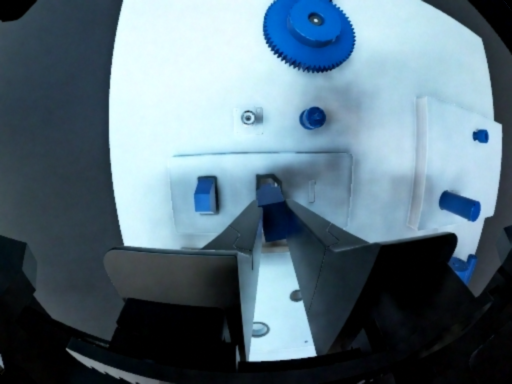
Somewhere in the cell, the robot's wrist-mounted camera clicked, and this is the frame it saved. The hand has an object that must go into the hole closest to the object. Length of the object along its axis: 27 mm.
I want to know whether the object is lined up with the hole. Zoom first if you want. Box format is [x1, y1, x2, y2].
[220, 140, 320, 240]
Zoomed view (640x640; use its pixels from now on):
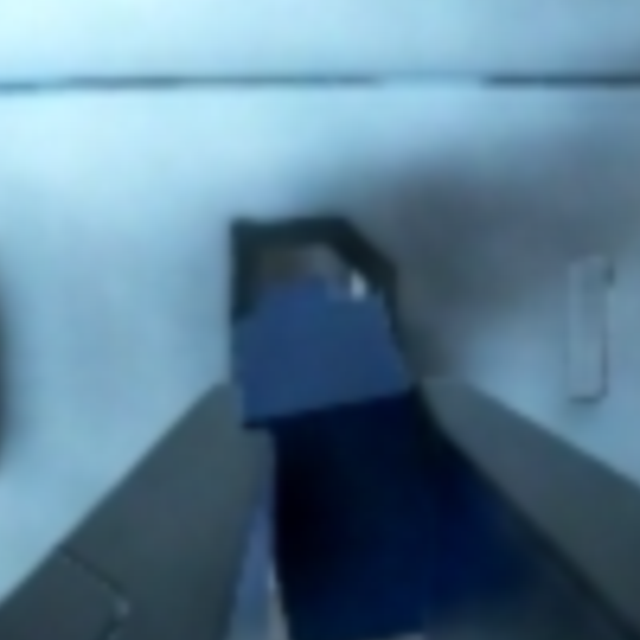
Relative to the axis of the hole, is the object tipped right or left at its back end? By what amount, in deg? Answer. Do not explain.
0°
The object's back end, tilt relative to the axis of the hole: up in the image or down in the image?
down
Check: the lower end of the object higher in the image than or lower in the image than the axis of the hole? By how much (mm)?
higher, 0.3 mm
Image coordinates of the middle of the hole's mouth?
[313, 342]
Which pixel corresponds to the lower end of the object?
[318, 362]
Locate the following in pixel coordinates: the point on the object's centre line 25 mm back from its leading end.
[345, 519]
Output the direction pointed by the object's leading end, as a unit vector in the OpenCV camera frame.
[-0.03, -0.44, 0.90]
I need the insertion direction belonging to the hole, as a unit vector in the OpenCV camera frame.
[-0.03, -0.22, 0.98]
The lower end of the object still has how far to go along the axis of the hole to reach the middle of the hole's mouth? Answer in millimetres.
Unclear from nearly end-on: probably 0 to 12 mm. A side view would settle it.
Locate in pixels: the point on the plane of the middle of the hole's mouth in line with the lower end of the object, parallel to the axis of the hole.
[309, 339]
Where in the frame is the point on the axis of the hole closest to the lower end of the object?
[322, 365]
